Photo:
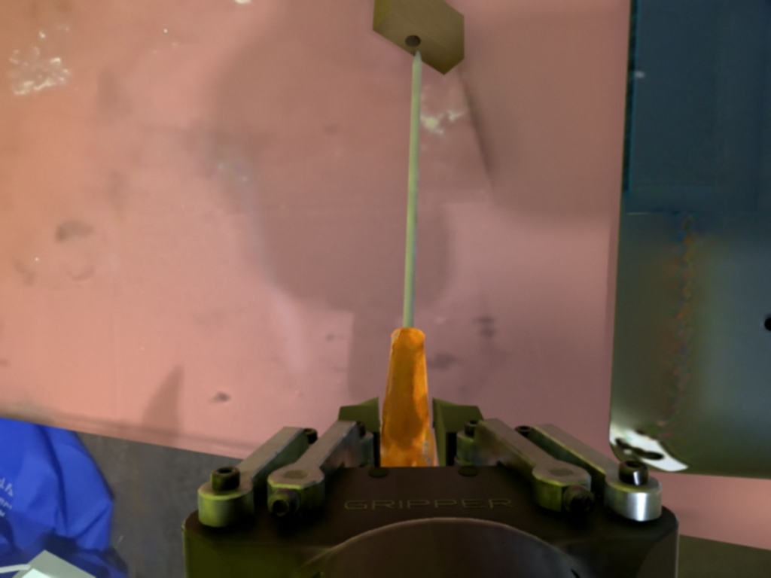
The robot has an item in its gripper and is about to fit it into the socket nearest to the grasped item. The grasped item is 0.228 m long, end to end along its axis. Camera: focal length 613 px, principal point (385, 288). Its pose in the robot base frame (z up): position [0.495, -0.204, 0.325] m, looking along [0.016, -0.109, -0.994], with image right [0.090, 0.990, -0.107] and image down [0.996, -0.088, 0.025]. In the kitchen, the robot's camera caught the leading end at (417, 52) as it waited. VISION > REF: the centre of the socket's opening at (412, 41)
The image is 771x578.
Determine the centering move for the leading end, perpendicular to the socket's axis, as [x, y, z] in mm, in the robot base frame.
[-1.0, -2.3, 1.6]
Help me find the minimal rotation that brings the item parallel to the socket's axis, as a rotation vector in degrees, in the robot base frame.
[0, -2, 0]
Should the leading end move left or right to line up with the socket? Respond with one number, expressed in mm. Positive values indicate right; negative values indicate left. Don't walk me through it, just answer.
-2.5
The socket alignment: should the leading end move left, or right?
left
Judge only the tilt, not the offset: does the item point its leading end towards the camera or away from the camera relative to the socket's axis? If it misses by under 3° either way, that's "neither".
neither
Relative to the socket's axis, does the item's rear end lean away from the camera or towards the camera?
away
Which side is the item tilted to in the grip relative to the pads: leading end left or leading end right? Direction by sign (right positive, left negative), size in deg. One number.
+3.5
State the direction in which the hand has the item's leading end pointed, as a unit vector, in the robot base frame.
[-0.91, 0.09, -0.40]
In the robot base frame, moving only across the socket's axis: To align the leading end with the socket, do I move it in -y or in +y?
-y
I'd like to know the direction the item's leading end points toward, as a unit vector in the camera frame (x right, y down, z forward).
[0.05, -0.93, 0.38]
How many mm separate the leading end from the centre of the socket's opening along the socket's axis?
5.1 mm
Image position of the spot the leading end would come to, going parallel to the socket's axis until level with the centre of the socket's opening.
(418, 43)
